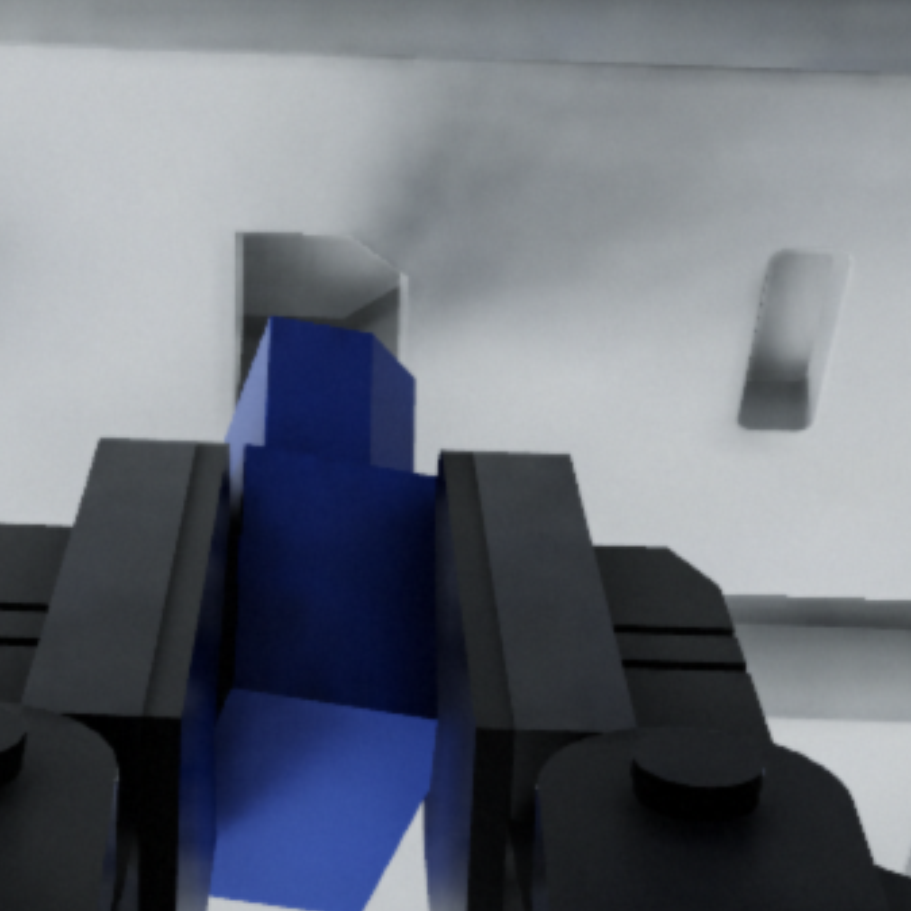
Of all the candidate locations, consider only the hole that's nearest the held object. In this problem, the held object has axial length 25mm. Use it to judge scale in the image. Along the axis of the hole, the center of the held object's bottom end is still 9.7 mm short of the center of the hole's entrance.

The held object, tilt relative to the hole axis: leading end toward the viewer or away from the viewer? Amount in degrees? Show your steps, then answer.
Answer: If it were straight, the held object would be seen about 52° from end-on
It's seen about 53° from end-on
Its back end leans 53 - 52 = 1° away from the viewer, so its leading end points toward the viewer
=> toward, 1°

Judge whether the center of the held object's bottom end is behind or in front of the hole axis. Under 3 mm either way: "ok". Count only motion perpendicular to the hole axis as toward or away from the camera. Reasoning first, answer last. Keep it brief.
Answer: Leading end at (313, 422), hole at (319, 338)
Gap along the axis ≈ 9.7 mm
Pushed straight in, it lands at (317, 295)
Its miss has a component of 42.8 px toward the viewer
Scale that way ≈ 10.65 px/mm
Offset = 42.8 / 10.65 = 4.0 mm
=> in front

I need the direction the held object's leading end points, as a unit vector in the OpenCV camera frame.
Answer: [0.03, -0.74, 0.67]

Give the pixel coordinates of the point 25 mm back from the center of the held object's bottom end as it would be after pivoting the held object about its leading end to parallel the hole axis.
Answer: (299, 800)
